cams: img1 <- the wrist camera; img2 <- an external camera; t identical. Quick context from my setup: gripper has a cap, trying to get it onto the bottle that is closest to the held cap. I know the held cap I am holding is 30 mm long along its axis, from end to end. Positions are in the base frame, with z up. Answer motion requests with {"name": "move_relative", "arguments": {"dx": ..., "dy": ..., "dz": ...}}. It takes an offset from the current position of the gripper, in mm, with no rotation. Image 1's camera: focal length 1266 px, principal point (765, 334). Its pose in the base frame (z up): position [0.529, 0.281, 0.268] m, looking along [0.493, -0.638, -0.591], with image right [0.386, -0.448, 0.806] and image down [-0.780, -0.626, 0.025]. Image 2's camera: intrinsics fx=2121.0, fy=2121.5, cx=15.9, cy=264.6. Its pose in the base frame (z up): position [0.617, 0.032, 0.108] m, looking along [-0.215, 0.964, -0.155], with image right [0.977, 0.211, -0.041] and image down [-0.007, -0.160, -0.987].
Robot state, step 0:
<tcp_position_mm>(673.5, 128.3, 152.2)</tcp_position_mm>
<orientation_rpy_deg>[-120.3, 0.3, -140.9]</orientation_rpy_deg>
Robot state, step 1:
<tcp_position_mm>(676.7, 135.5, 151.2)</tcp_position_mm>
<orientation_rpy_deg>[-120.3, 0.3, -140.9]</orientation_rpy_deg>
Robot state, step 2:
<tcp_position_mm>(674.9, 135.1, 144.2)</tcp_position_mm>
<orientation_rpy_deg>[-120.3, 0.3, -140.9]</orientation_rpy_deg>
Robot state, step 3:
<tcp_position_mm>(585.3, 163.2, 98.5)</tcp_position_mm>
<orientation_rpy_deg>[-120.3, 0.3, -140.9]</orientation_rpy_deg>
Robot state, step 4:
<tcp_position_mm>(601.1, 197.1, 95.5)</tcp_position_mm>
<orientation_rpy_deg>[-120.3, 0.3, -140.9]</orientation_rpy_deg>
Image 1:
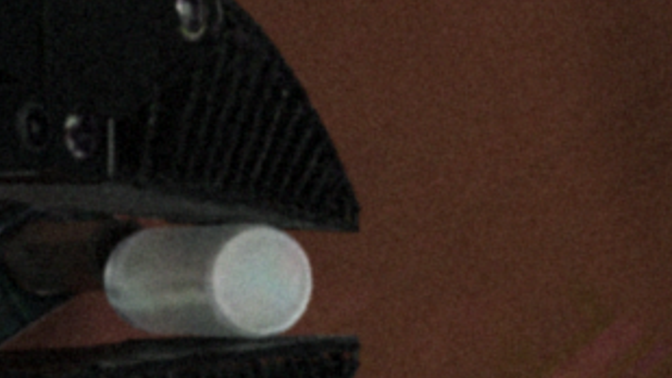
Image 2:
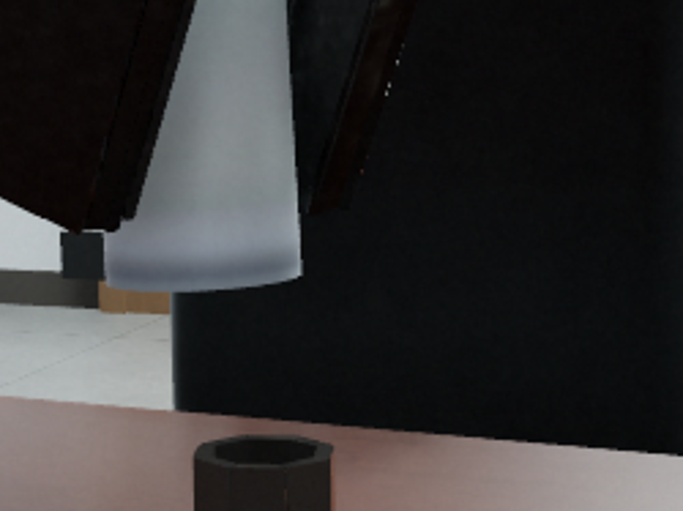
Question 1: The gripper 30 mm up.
{"name": "move_relative", "arguments": {"dx": 0.0, "dy": 0.0, "dz": 30.0}}
